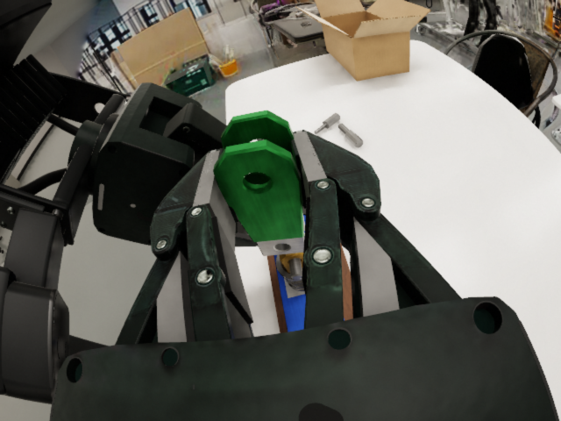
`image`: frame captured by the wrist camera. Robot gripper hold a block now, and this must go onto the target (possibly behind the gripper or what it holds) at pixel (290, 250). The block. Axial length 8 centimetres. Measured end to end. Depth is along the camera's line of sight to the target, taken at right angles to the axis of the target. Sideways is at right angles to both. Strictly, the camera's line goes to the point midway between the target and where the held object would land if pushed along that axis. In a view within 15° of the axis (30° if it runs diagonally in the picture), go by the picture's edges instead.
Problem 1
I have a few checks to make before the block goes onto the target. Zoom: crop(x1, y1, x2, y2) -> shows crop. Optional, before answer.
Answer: crop(240, 180, 340, 280)
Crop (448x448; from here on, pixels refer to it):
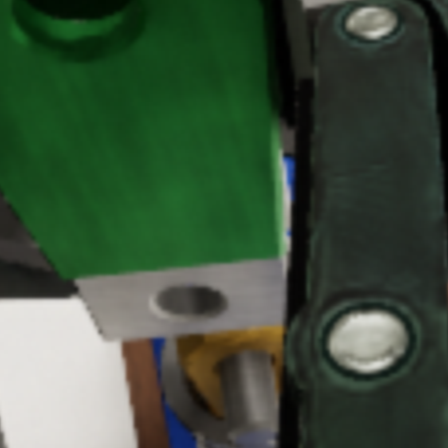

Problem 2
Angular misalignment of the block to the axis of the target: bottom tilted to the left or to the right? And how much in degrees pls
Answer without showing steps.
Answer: 5 degrees left

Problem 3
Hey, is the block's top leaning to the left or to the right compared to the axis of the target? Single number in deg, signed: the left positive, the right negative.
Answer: -5

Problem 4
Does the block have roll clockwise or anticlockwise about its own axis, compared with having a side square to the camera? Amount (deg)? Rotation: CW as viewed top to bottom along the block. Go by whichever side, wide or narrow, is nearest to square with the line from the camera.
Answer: 14 degrees clockwise
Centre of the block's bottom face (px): x=198, y=270
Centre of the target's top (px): x=225, y=317
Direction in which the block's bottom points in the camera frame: [0.18, 0.58, 0.79]
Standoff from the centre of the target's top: 14.8 mm
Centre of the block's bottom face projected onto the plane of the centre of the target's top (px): x=223, y=316
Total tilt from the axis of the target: 5 degrees
